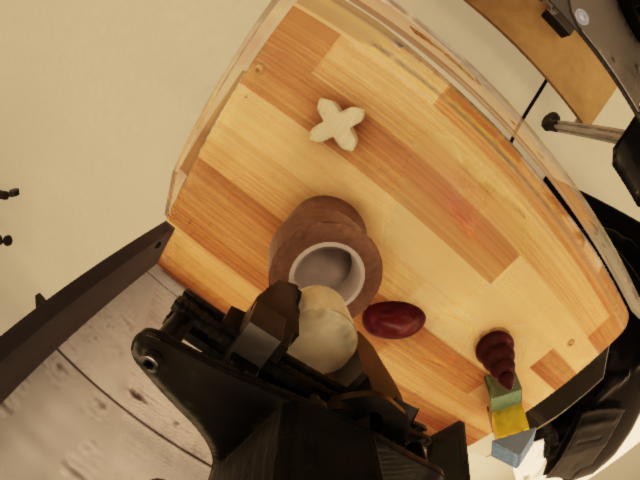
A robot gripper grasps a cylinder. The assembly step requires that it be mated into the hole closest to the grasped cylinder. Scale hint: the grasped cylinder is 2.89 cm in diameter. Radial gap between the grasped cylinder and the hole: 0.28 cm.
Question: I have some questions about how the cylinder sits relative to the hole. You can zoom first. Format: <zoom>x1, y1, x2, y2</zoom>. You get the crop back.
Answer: <zoom>220, 190, 410, 380</zoom>
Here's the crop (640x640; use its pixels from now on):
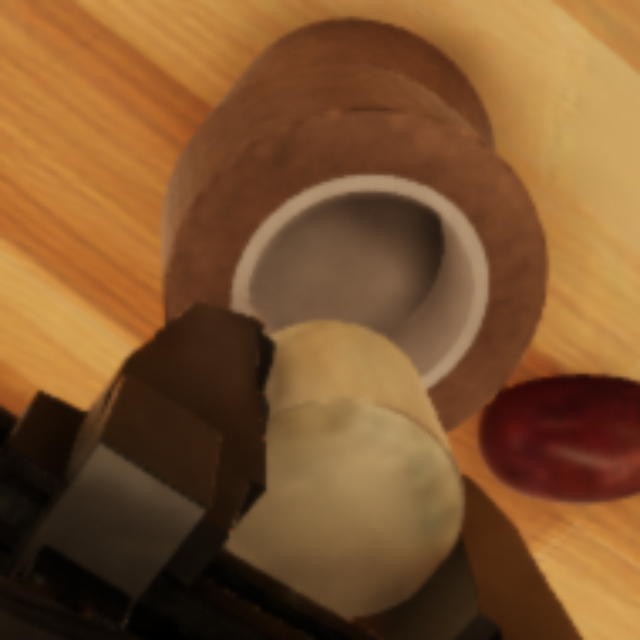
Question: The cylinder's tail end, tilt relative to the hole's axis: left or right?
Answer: Left
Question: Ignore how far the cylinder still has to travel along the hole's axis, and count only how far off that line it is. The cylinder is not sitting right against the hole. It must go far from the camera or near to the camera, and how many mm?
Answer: Near to the camera, by 7 mm.
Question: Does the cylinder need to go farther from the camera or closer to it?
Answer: Closer to the camera, by 7 mm.
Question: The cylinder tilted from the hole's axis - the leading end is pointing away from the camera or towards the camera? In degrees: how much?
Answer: Away, 11°
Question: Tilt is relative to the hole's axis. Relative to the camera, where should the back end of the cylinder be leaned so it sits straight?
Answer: Away from the camera
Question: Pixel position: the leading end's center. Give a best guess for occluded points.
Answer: (323, 417)
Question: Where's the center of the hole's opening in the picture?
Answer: (362, 299)
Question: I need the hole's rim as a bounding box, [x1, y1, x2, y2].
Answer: [247, 190, 473, 399]
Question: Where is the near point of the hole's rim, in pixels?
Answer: (327, 198)
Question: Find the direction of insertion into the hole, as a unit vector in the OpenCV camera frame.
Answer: [-0.17, -0.31, 0.94]
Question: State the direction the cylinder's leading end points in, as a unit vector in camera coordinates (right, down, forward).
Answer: [-0.07, -0.15, 0.99]
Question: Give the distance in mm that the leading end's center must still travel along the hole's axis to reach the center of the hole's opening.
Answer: 16 mm
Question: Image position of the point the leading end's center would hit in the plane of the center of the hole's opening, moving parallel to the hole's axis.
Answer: (307, 363)
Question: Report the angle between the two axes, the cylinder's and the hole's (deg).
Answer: 11°
